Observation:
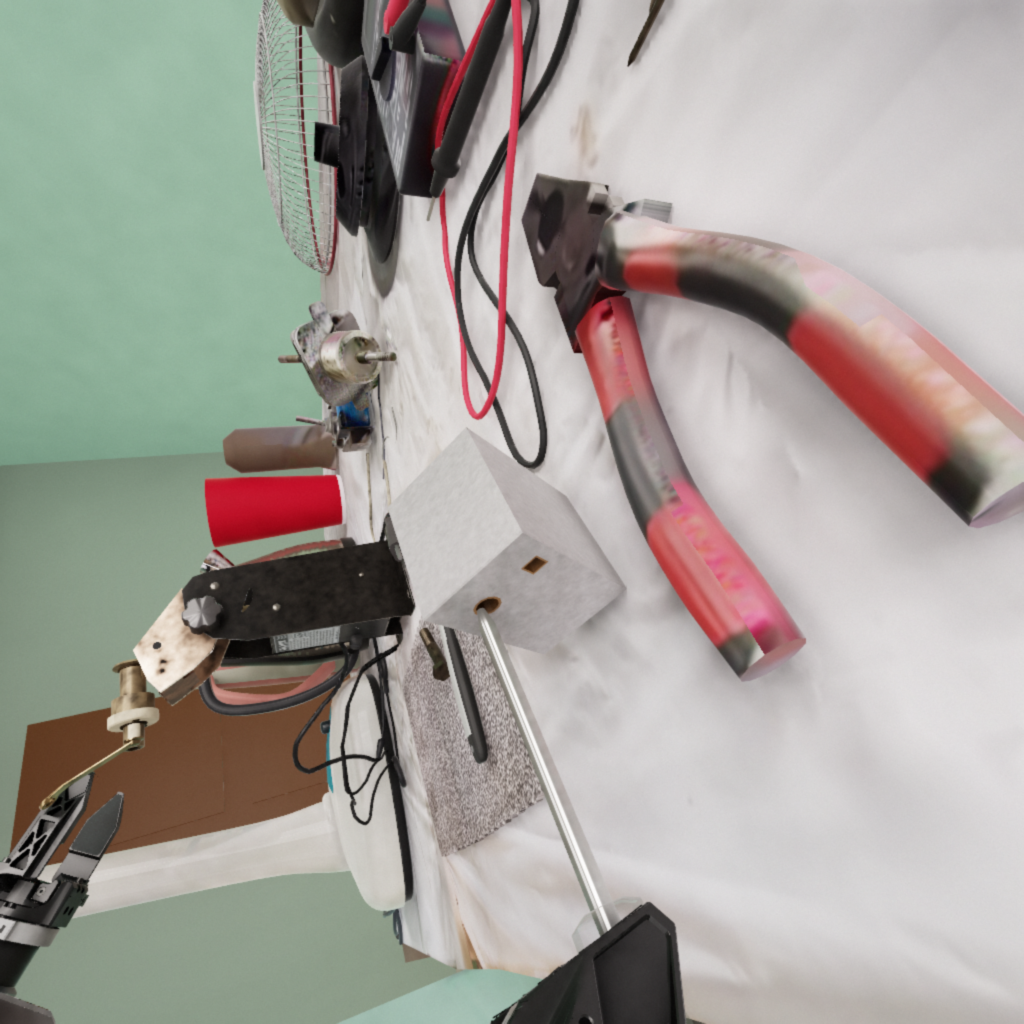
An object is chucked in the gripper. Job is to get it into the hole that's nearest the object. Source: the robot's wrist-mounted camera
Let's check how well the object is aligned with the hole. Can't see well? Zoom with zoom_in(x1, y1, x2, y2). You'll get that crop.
zoom_in(400, 560, 530, 690)
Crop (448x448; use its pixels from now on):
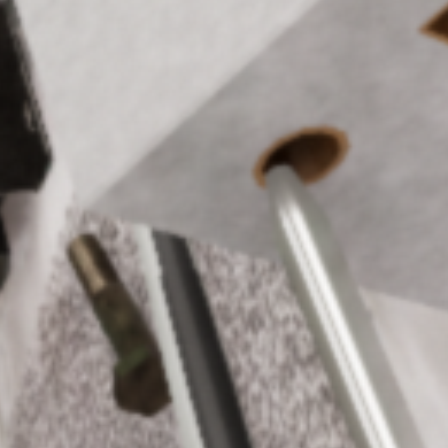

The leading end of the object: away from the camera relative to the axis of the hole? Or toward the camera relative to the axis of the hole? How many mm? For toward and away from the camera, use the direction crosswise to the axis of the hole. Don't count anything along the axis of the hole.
3.1 mm toward

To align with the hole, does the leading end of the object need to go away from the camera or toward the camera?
away

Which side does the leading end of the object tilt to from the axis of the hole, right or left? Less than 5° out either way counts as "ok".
ok

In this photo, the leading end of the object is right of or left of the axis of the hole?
left

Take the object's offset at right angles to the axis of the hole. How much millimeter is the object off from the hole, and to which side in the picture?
2.3 mm to the left
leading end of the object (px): [278, 173]
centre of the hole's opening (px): [301, 159]
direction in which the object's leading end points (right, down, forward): [-0.36, -0.66, 0.66]
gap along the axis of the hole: 2.4 mm
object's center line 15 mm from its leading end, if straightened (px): [340, 324]
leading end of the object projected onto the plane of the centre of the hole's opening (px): [269, 151]
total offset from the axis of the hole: 3.9 mm
